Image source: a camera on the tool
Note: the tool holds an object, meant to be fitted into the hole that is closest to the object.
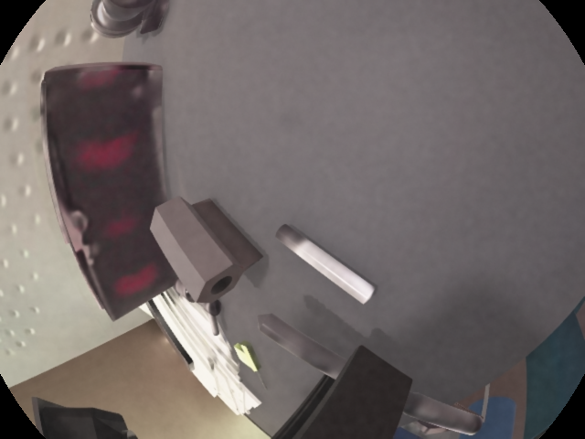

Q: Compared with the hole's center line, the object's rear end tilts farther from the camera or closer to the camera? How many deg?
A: farther, 2°
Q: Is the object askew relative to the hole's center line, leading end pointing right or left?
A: left
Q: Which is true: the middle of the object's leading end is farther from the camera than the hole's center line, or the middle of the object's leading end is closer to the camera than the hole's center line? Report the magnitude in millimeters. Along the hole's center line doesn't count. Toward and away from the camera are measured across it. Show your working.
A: Leading end at (257, 316), hole at (221, 285)
Gap along the axis ≈ 21.4 mm
Pushed straight in, it lands at (220, 273)
Its miss has a component of 10.2 px closer to the camera
Scale that way ≈ 0.98 px/mm
Offset = 10.2 / 0.98 = 10.4 mm
So: closer, 10.4 mm
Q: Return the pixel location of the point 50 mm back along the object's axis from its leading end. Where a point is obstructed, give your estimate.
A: (376, 387)
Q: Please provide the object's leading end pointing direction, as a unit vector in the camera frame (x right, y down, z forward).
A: [-0.82, -0.51, 0.25]
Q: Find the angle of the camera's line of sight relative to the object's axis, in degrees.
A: 82°
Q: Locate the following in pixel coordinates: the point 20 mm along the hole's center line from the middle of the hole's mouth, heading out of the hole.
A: (252, 322)
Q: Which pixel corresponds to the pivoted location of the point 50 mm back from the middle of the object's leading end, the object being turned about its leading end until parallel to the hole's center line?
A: (360, 410)
